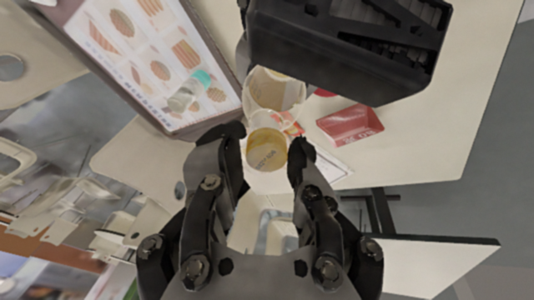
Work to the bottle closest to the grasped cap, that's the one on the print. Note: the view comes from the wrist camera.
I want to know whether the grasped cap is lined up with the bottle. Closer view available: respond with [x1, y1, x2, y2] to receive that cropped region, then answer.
[230, 100, 330, 200]
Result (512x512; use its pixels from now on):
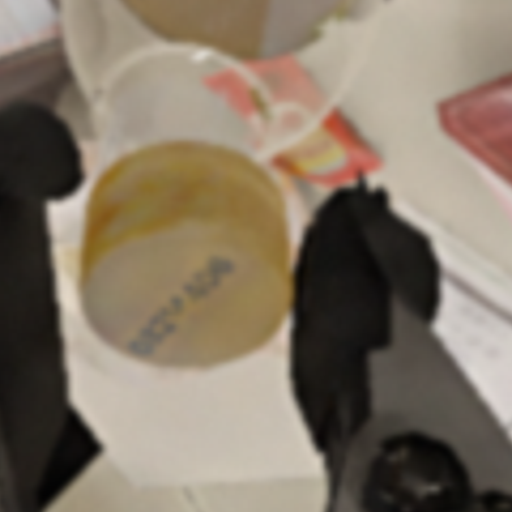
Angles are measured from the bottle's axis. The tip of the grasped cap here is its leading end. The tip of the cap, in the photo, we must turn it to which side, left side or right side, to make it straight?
right
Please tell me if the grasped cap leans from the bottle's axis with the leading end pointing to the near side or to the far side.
Far side
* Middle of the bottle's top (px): (167,191)
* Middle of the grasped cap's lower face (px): (186,218)
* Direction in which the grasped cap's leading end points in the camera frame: [0.00, -0.71, 0.71]
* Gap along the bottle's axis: 4.5 mm
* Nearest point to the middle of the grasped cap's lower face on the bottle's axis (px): (162,212)
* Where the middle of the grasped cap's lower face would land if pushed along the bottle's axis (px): (191,197)
